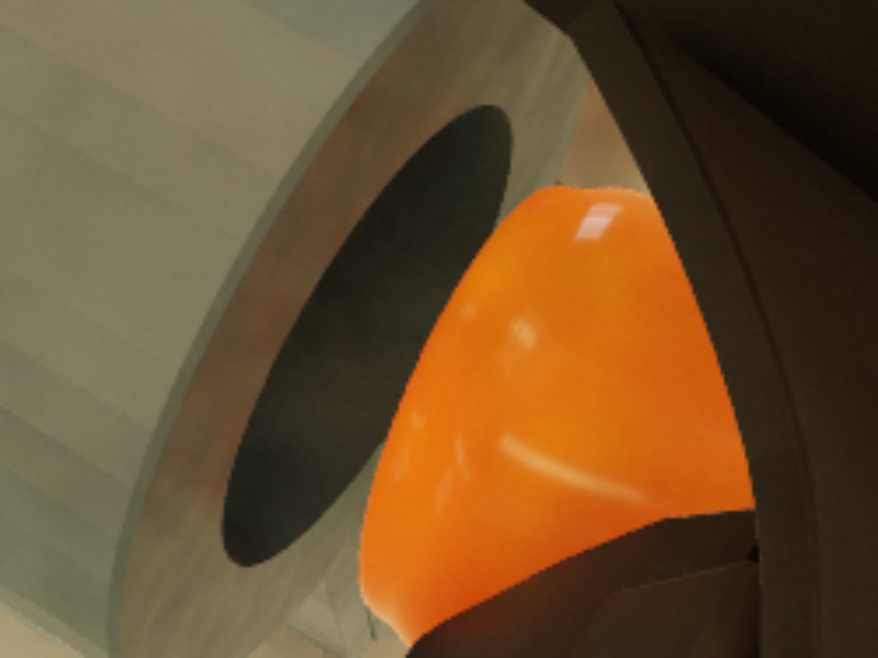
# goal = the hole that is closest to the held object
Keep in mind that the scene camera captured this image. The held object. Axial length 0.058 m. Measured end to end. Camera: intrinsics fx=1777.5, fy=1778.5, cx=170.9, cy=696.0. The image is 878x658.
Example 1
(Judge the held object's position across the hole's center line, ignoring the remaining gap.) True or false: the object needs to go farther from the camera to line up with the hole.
True
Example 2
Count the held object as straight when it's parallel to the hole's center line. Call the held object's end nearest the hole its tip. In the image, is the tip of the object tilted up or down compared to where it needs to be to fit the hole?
down
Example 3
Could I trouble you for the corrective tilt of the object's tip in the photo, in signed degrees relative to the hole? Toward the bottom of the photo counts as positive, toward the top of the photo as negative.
-7.0°
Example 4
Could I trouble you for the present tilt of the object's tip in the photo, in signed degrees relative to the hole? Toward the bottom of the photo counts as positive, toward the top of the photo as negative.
+7.0°
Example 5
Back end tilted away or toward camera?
toward
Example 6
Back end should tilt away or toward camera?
away
